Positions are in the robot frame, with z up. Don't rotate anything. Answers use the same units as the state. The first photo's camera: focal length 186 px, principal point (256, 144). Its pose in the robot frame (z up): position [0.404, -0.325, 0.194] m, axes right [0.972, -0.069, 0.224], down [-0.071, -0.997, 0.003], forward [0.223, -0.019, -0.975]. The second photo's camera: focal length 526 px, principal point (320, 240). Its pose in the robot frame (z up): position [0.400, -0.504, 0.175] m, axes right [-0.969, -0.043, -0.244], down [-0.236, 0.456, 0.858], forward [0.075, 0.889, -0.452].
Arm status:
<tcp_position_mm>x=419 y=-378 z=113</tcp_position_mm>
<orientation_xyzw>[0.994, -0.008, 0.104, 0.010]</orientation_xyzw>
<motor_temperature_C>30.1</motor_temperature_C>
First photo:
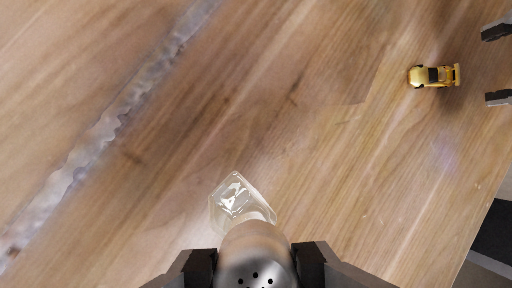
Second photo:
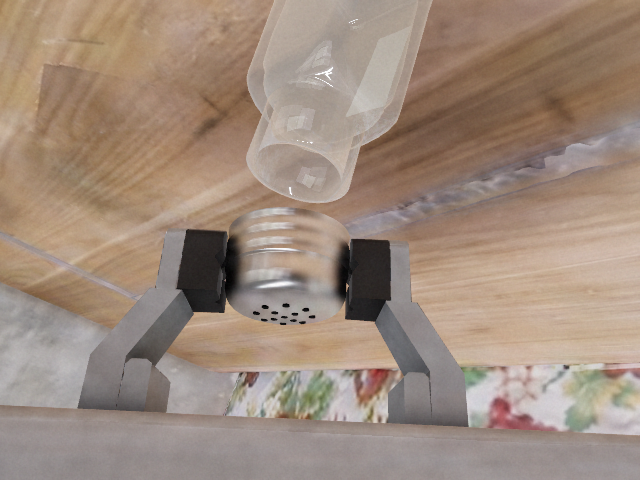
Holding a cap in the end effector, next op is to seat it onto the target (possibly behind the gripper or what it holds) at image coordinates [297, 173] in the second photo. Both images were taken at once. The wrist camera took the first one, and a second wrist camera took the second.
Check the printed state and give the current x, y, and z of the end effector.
x=419 y=-378 z=113
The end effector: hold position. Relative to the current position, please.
x=0 y=0 z=0
